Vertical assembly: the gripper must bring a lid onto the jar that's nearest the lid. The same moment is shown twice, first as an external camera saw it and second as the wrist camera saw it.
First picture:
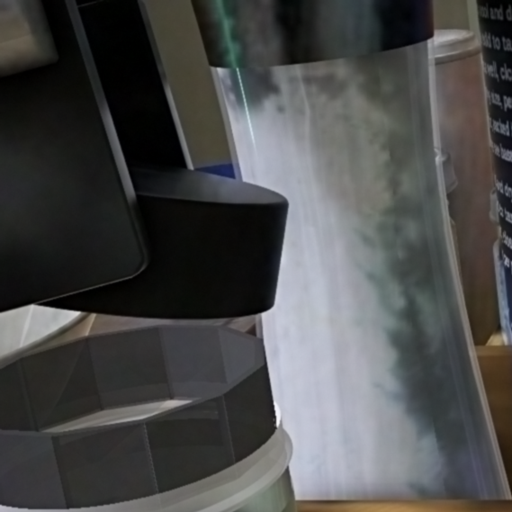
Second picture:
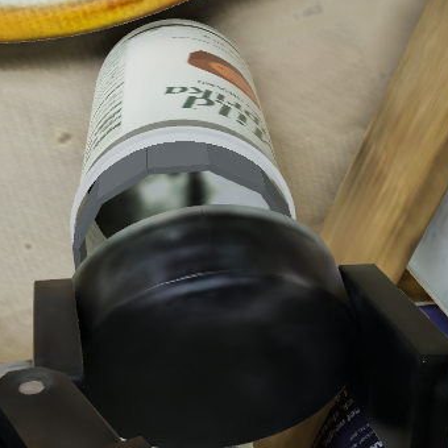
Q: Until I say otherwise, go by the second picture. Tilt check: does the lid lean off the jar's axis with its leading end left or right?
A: Left
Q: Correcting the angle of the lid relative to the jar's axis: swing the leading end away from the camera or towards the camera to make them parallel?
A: Away
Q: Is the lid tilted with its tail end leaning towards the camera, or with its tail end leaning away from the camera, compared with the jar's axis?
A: Away
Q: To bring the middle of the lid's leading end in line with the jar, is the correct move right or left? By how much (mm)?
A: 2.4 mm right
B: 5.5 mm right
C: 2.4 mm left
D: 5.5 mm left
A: C
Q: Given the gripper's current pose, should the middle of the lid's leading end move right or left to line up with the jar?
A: Left
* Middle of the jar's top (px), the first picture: (112, 374)
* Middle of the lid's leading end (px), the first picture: (96, 279)
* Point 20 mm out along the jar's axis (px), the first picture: (84, 241)
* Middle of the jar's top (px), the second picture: (184, 266)
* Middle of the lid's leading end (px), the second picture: (200, 303)
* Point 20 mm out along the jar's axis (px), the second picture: (188, 322)
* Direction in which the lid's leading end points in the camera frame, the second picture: [-0.05, -0.68, 0.73]
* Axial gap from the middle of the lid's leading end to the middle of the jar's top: 13.8 mm
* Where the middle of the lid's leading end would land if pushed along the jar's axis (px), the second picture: (196, 266)
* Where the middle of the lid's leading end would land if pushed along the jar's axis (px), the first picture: (114, 369)
